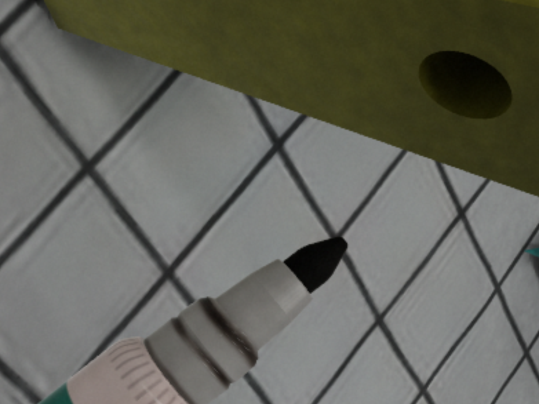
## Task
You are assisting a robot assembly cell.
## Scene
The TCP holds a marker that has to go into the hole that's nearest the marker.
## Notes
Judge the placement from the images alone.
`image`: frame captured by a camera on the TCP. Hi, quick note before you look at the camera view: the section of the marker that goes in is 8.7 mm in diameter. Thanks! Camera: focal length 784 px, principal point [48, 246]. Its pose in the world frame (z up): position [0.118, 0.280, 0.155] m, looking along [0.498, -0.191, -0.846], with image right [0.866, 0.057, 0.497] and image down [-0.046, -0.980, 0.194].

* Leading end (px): [344, 240]
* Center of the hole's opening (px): [463, 85]
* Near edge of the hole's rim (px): [482, 59]
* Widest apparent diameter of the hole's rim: 99 px
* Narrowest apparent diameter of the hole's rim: 60 px
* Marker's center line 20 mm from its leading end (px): [222, 334]
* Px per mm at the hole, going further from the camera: 4.9
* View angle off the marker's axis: 82°
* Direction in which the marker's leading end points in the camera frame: [0.76, -0.63, -0.14]
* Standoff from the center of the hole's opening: 27.0 mm
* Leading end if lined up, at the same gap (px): [352, 236]
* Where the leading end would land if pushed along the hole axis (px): [453, 92]
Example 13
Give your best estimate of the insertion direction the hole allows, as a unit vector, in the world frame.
[0.68, 0.74, 0.00]
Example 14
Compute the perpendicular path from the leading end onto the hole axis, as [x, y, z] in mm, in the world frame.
[-0.9, 0.9, 1.9]
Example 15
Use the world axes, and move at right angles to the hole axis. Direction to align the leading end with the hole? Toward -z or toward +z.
+z
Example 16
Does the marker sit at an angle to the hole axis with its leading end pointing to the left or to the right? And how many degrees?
16° right
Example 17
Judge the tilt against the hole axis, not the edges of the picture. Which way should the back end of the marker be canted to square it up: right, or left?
It should be canted right.
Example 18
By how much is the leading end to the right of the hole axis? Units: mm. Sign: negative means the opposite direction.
-0.5
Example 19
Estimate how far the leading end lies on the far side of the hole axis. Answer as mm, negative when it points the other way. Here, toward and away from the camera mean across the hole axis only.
2.2
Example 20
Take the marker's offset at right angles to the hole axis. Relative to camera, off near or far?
Far
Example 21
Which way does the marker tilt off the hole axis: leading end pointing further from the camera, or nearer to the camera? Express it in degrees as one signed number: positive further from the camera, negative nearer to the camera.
-16
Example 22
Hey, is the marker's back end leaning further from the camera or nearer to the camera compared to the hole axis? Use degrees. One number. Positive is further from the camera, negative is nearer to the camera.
16
